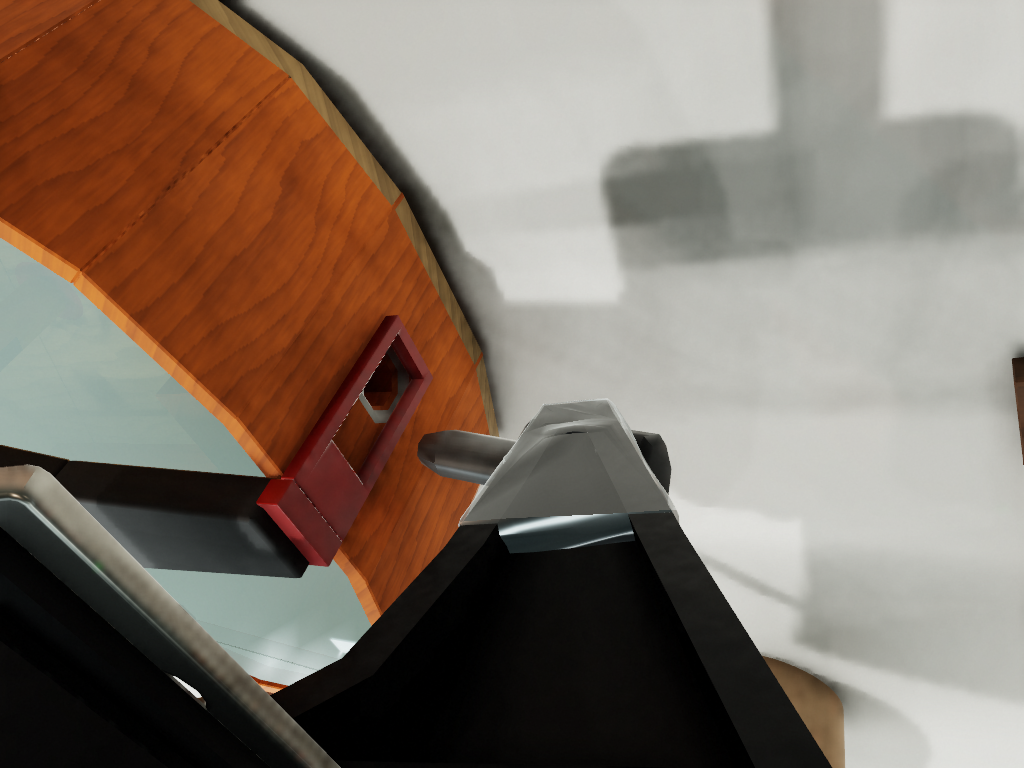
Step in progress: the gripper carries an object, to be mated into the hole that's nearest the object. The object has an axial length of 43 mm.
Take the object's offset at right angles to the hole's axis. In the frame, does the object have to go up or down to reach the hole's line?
It has to go up in the frame.
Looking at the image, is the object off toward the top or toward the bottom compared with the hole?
It's off toward the bottom of the image.
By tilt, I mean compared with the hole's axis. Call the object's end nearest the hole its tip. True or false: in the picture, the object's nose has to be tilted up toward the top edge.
False
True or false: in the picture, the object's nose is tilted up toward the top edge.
True
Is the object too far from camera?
Yes
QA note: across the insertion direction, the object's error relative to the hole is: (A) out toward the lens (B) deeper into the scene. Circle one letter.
B
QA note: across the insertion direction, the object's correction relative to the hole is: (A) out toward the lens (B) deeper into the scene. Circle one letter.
A
